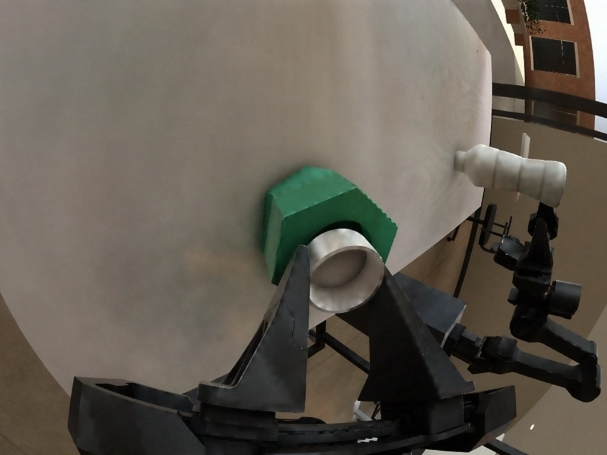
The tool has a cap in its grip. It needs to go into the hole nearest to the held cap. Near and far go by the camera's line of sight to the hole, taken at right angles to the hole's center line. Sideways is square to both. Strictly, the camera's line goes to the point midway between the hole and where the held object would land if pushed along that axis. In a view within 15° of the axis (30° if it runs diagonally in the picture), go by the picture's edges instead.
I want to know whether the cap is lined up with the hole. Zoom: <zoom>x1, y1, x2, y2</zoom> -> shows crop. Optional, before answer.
<zoom>230, 160, 390, 320</zoom>
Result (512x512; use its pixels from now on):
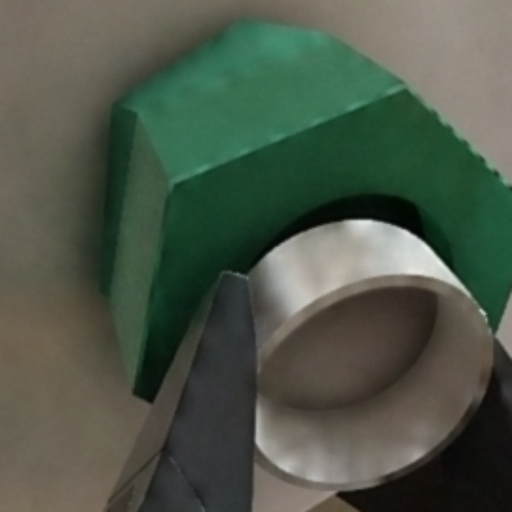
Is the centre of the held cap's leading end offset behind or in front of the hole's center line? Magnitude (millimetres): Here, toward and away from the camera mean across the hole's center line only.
In front, 1.9 mm
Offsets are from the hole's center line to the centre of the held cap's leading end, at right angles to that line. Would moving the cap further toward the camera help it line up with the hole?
No
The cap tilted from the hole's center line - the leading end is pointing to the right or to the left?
Right
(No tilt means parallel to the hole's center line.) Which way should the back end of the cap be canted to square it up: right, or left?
It should be canted right.
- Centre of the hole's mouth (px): [346, 305]
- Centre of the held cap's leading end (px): [334, 320]
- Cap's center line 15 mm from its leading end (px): [360, 374]
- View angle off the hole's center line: 38°
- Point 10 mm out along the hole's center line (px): [369, 337]
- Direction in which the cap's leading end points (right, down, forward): [-0.16, -0.43, 0.89]
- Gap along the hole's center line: 3.9 mm
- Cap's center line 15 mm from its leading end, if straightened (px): [369, 372]
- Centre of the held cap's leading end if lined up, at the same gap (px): [355, 317]
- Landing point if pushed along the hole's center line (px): [326, 307]
